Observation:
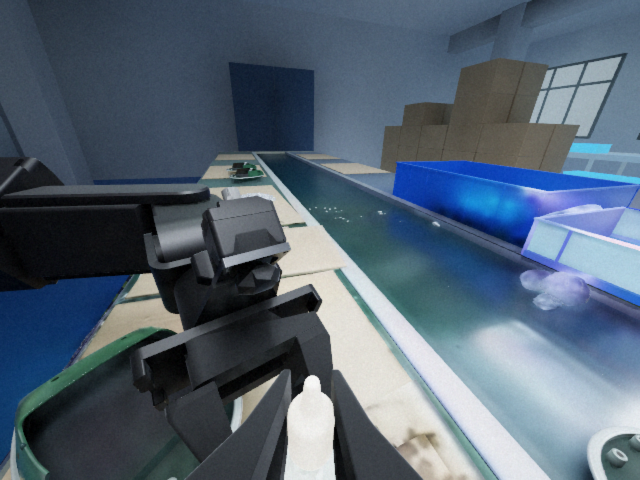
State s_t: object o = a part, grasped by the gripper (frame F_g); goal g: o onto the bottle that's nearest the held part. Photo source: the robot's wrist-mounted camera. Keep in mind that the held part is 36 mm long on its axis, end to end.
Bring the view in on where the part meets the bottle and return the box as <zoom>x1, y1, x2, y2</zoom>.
<zoom>200, 290, 390, 480</zoom>
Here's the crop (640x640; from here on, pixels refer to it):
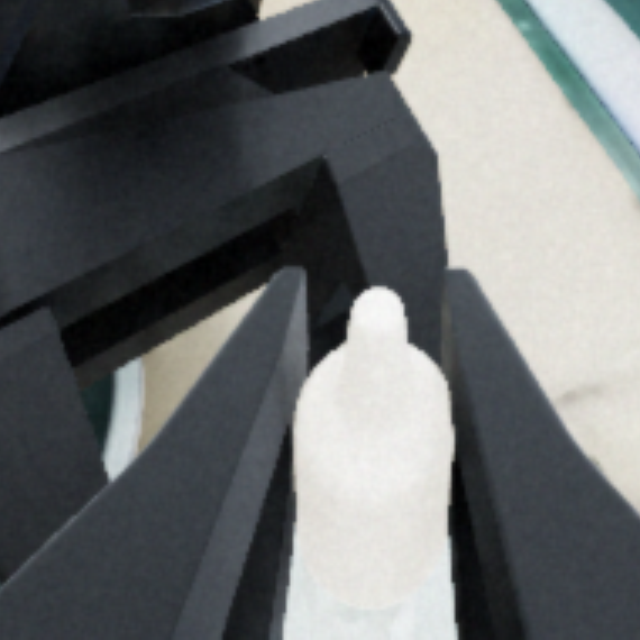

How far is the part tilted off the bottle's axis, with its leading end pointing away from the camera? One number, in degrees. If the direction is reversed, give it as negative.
1.7

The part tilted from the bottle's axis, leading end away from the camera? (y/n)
yes

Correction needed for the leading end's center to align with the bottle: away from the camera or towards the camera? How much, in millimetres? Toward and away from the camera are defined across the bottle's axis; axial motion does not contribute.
towards, 1.7 mm

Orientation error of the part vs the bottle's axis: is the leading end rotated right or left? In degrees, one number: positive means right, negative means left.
0.9

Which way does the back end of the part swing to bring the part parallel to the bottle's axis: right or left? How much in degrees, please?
right, 0.9°

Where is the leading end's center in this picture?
(373, 509)

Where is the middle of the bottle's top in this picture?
(357, 565)

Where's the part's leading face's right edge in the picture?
(449, 505)

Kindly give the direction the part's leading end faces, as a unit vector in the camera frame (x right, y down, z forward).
[0.00, 0.90, 0.44]

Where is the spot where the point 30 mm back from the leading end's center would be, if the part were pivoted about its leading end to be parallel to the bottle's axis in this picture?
(374, 332)

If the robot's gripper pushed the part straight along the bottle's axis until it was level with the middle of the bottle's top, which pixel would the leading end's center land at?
(372, 546)

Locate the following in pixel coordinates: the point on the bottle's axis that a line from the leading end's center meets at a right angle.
(357, 528)
